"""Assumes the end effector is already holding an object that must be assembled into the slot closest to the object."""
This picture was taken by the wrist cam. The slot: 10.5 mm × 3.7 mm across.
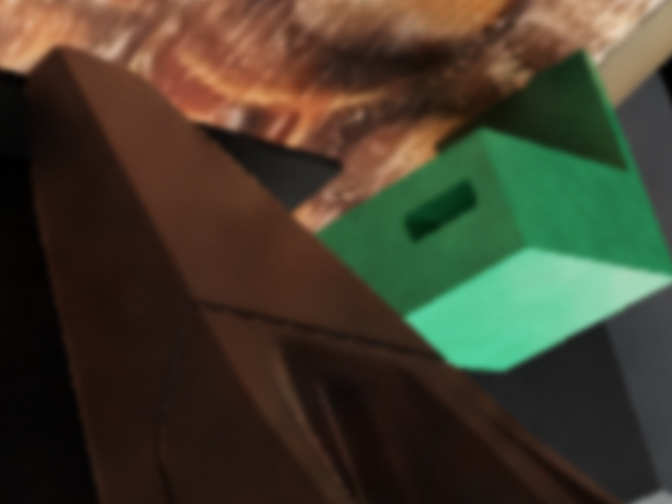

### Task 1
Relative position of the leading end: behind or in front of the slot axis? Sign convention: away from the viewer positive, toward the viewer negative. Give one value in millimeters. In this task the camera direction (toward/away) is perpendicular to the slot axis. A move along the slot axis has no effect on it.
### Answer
-1.5

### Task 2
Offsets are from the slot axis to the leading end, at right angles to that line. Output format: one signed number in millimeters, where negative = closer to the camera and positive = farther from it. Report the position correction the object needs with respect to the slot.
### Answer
1.5

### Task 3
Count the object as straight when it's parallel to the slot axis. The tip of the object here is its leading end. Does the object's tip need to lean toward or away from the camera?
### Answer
It needs to lean toward the camera.

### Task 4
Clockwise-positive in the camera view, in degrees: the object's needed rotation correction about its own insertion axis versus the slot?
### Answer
8°

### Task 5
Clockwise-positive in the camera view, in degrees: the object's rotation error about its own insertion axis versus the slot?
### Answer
-8°

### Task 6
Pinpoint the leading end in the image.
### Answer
(315, 187)

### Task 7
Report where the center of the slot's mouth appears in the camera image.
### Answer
(440, 211)

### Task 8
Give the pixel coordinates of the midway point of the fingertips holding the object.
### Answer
(41, 117)

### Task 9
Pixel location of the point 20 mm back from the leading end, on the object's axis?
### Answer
(189, 156)

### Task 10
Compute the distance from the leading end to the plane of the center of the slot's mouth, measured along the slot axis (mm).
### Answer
25.4

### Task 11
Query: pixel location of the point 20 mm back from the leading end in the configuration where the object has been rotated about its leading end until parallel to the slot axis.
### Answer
(183, 159)

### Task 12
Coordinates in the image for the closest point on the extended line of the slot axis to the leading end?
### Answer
(305, 181)
